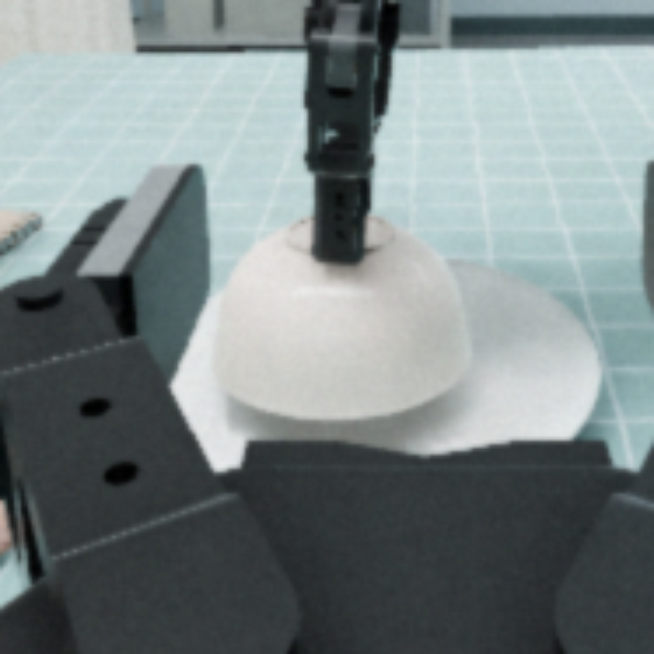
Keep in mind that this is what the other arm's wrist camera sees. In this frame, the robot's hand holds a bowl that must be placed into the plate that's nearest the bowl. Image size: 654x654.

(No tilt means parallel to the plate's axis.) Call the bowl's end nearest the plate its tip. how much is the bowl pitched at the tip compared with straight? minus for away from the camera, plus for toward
+5°

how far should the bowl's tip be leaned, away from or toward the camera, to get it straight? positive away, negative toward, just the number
+5°

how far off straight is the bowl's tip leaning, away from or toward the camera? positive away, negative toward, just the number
-5°

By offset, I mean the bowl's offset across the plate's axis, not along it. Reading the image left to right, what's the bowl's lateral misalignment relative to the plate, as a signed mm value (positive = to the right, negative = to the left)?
-16.5 mm

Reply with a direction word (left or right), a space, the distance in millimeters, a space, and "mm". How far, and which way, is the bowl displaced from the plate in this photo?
left 16.5 mm

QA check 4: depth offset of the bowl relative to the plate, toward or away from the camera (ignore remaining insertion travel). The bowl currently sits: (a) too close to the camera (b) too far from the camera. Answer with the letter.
a
